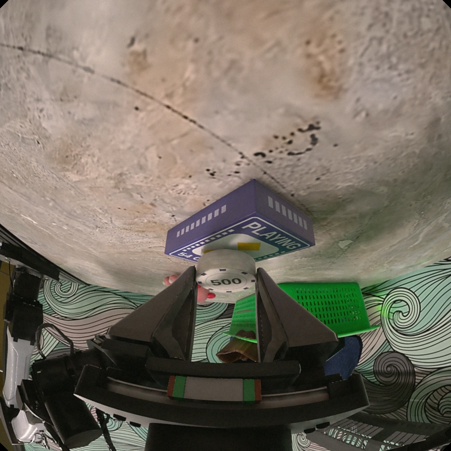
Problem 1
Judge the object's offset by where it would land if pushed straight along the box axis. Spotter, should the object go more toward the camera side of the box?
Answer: Yes
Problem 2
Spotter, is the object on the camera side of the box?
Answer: No
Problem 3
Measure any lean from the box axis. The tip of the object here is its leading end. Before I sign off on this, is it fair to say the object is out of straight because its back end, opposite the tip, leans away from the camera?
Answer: No
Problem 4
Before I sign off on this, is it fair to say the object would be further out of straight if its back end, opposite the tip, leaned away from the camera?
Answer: No
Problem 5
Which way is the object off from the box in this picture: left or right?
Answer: left
